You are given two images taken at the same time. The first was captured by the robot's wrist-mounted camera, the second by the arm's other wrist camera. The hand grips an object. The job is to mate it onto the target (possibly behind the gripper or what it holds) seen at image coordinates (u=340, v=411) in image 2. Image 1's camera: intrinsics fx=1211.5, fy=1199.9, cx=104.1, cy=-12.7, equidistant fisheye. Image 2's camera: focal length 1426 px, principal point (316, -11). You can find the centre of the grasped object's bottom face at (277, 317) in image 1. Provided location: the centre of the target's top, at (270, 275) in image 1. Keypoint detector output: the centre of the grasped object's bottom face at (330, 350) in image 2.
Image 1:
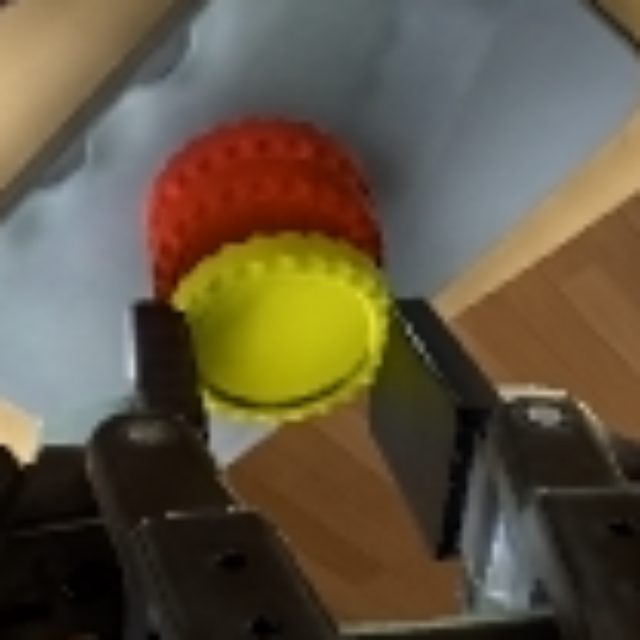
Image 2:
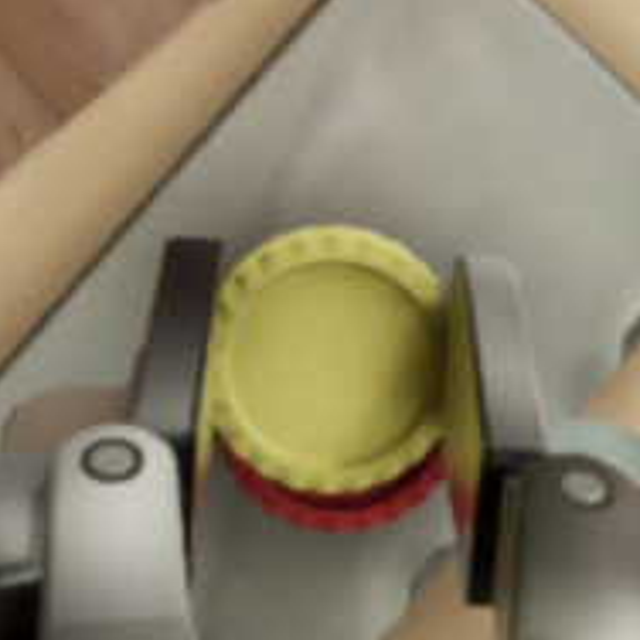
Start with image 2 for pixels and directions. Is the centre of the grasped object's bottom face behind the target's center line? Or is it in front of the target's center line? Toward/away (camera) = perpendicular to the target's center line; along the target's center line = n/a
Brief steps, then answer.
Image 2: leading end at (330, 350), target at (340, 411)
Image 1: leading end at (277, 317), target at (270, 275)
Let g be the gap along the axis, d the offset away from image 2's camera, and s the offset to the right in image 2
s ≈ -0.4 mm
In image 2 it looks -7.3 mm out along the axis: 0.34 g + 0.94 d = -7.3
In image 1 it looks 6.1 mm out along the axis: 0.67 g - 0.75 d - 0.04 s = 6.1
Solving: g = 0.3 mm, d = -7.9 mm
=> In front
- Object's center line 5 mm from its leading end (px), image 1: (282, 342)
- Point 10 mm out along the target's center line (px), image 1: (279, 325)
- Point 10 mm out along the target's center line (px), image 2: (344, 440)
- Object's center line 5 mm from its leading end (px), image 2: (331, 363)
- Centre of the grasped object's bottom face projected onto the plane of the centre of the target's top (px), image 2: (330, 349)
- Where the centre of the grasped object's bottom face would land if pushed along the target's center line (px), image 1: (277, 316)
